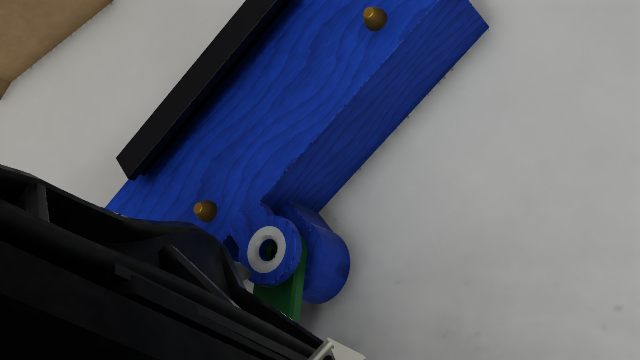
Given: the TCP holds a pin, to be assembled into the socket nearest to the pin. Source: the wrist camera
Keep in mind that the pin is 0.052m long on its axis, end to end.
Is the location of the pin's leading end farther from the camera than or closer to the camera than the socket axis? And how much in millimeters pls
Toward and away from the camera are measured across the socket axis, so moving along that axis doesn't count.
1.5 mm farther

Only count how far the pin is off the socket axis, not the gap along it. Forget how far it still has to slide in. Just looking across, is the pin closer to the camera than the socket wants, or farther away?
farther away
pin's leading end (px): [249, 274]
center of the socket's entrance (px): [266, 249]
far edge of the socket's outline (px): [256, 246]
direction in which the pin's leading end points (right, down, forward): [0.51, 0.19, 0.84]
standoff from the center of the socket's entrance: 2.8 mm
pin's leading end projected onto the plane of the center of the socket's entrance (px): [254, 275]
